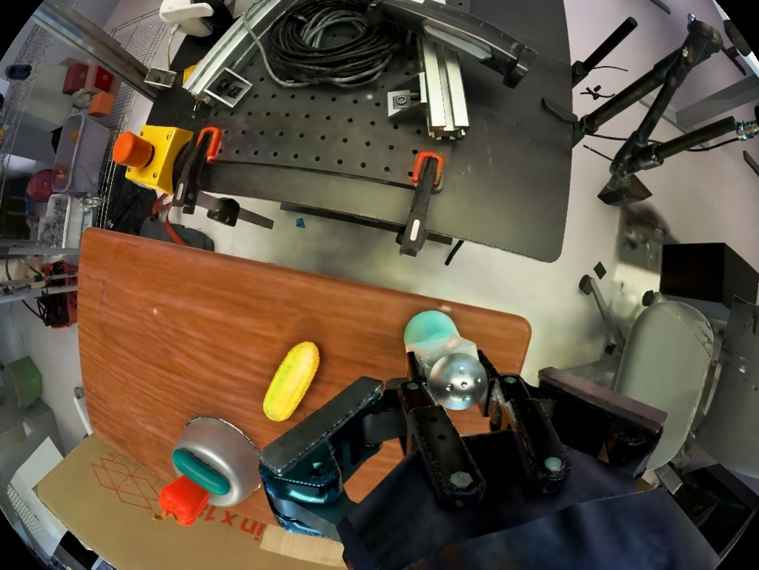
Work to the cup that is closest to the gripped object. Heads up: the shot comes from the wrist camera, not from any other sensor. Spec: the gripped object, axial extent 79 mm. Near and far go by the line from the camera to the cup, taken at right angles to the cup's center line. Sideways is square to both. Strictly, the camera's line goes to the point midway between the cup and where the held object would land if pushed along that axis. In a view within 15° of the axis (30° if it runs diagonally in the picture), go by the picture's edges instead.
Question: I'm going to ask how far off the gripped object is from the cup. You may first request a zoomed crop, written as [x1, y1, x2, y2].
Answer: [370, 320, 560, 510]
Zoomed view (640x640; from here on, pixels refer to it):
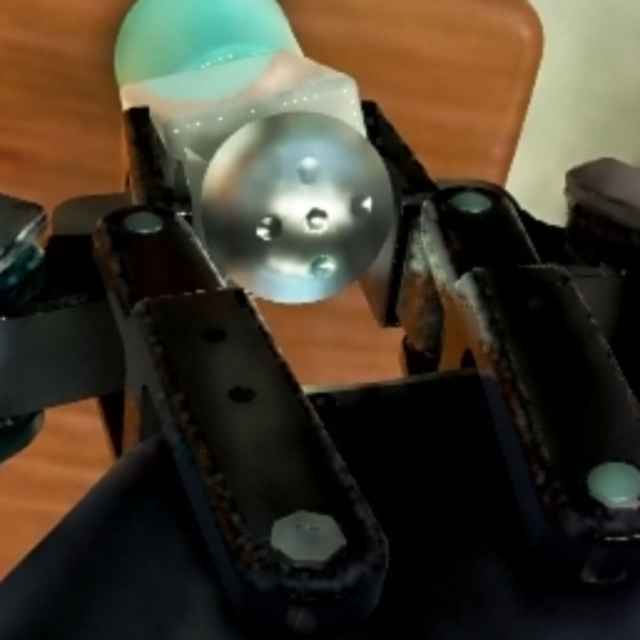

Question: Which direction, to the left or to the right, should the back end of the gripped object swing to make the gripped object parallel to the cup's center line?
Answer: left

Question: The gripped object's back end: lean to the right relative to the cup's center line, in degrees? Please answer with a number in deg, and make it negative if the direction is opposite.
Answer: 6

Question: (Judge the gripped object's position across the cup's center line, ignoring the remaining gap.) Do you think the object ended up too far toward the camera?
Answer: Yes

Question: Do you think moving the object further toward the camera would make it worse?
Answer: Yes

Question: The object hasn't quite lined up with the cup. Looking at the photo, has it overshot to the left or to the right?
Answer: It has overshot to the left.

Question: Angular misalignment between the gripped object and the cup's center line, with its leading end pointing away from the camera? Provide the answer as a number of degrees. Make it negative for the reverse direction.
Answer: 12

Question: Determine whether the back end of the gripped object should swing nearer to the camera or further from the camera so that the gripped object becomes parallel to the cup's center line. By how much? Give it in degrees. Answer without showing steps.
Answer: further, 12°

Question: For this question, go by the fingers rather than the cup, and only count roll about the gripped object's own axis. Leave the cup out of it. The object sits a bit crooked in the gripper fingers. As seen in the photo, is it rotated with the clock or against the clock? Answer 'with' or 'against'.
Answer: against

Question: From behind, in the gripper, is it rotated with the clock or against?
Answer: against
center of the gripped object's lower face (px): (221, 152)
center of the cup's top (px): (245, 133)
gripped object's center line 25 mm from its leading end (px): (242, 167)
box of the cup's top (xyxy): [158, 47, 329, 214]
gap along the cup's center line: 15.6 mm
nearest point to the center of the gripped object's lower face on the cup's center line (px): (257, 157)
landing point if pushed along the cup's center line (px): (211, 127)
